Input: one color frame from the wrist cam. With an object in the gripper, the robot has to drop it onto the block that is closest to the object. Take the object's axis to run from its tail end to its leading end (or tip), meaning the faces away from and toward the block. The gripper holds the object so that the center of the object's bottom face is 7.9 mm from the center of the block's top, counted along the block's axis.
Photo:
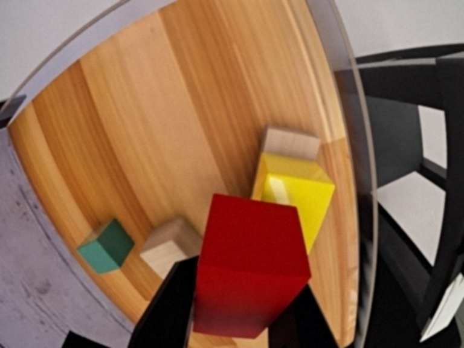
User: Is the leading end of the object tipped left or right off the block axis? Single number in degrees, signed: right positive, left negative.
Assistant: 2
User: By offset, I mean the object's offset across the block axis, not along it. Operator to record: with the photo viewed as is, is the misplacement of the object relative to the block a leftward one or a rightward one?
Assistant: Leftward
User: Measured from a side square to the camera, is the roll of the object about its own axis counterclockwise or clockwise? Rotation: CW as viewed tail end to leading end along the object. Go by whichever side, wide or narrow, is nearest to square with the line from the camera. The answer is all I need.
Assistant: clockwise
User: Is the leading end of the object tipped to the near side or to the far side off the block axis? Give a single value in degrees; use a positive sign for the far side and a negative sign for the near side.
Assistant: -11
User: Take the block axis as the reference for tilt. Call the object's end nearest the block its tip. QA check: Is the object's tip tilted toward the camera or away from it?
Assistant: The tip is tilted 11° toward the camera.
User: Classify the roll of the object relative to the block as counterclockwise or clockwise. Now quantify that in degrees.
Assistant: 1° clockwise
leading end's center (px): (239, 253)
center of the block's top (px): (283, 241)
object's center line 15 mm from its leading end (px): (238, 283)
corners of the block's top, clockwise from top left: (266, 173), (337, 185), (294, 287), (239, 282)
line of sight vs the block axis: 40°
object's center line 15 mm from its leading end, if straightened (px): (238, 279)
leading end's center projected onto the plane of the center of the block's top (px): (240, 241)
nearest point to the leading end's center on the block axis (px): (286, 252)
